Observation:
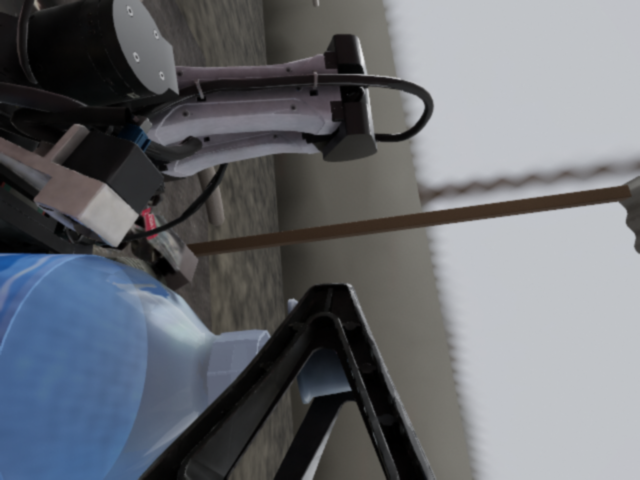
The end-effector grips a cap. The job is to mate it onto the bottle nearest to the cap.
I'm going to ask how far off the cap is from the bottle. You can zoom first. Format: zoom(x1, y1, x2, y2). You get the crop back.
zoom(150, 250, 340, 440)
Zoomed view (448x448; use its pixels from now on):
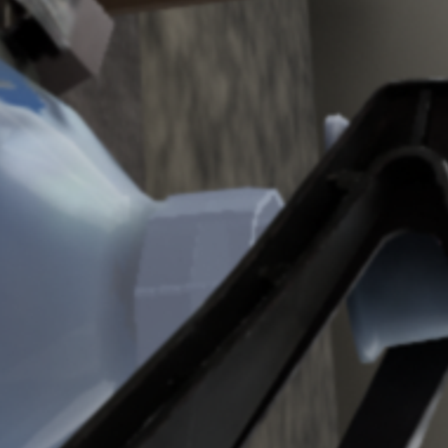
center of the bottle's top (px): (278, 282)
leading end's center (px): (345, 235)
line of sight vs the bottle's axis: 74.8°
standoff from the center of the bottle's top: 12.2 mm
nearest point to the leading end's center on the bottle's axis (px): (358, 275)
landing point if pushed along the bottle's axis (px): (262, 244)

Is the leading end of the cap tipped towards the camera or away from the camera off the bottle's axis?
towards

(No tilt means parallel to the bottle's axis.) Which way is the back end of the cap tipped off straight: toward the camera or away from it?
The back end is tipped away from the camera.

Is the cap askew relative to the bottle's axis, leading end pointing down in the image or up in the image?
down

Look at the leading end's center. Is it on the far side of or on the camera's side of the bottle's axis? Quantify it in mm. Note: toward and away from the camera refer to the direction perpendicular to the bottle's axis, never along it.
7.7 mm to the camera's side

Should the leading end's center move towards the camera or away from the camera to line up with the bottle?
away
